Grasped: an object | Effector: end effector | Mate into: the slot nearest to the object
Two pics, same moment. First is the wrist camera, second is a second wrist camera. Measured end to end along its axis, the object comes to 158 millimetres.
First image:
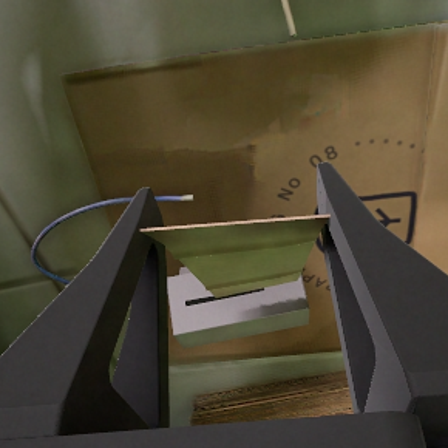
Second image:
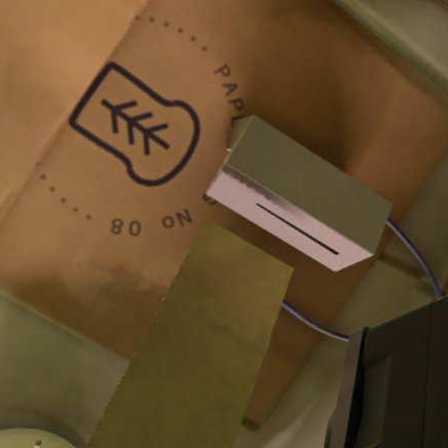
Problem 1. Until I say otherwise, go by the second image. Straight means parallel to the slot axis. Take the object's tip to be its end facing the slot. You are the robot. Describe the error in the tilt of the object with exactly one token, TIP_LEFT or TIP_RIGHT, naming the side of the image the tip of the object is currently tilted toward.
TIP_LEFT

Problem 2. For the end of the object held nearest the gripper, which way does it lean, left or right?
right

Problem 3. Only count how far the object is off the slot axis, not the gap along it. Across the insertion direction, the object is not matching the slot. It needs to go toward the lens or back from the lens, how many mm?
Back from the lens, 13 mm.

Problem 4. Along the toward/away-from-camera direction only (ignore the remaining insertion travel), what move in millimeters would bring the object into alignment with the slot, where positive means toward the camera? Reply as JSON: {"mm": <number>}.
{"mm": -13}

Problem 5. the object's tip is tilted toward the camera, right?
no

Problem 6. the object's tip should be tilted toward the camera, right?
yes

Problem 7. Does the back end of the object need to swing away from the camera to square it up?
Yes

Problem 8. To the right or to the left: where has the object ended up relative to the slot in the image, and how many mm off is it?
To the left, 17 mm

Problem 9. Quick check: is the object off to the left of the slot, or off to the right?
It's off to the left.

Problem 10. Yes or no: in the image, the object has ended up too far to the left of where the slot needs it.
Yes
